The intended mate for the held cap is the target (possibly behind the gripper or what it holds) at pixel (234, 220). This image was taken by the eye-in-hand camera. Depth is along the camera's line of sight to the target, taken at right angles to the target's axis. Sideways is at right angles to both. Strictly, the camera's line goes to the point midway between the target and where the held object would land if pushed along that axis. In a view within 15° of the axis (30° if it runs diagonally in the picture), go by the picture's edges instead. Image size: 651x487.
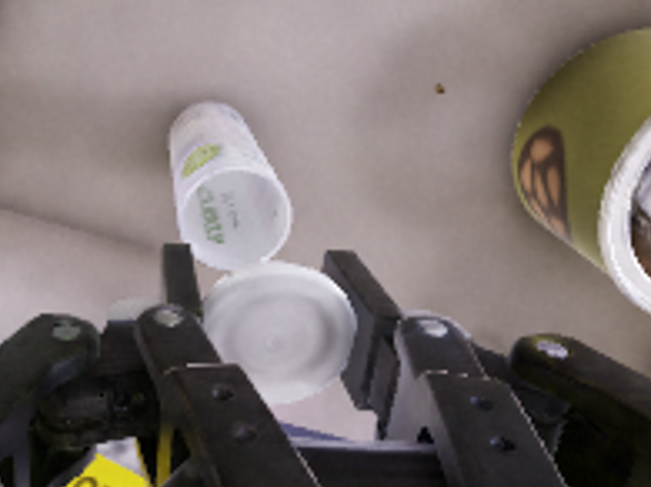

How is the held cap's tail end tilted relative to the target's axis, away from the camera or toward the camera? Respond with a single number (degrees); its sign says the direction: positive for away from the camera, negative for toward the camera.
+4
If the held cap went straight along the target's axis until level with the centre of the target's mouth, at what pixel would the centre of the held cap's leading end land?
[244, 251]
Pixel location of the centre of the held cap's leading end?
[264, 313]
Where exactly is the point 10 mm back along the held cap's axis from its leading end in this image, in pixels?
[272, 340]
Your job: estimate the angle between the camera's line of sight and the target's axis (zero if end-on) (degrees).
23
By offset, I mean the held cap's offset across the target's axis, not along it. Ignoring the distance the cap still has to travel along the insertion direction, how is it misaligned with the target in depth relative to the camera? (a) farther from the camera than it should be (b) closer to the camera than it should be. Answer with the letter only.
a
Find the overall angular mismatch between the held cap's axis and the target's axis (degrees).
4
